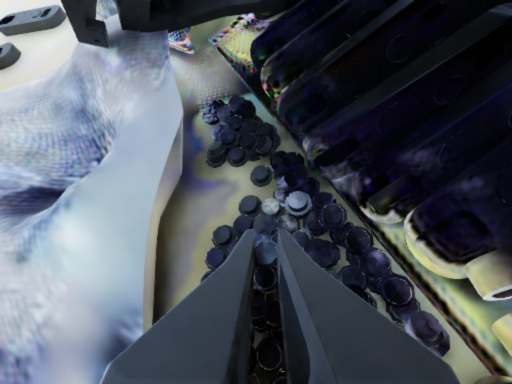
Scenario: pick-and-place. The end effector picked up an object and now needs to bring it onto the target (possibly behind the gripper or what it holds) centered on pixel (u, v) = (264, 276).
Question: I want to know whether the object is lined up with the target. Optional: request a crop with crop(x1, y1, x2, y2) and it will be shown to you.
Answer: crop(210, 210, 310, 310)
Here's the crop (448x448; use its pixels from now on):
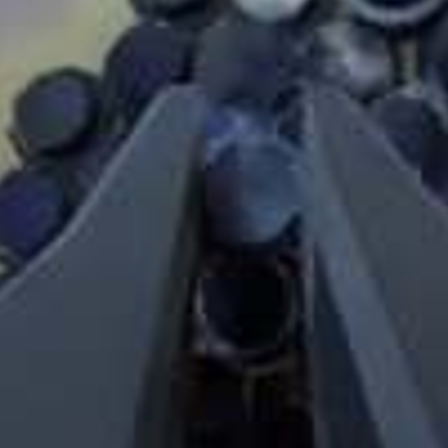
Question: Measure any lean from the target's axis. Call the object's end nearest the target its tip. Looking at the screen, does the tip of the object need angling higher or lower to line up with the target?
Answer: Lower
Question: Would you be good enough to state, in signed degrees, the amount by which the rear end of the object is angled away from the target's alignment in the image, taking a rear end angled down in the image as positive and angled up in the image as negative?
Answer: +11°
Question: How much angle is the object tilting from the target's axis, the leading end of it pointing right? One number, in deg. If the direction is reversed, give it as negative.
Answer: -13
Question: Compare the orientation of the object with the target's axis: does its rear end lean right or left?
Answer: right
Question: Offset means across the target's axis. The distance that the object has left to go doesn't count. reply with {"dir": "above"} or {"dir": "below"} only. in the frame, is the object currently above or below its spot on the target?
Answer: {"dir": "above"}
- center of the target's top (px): (243, 299)
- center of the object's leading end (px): (248, 196)
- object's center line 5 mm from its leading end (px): (250, 192)
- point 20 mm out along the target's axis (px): (195, 258)
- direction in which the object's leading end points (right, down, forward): [0.00, 0.28, 0.96]
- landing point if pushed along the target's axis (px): (260, 210)
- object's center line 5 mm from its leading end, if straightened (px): (238, 183)
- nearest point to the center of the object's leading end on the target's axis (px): (230, 288)
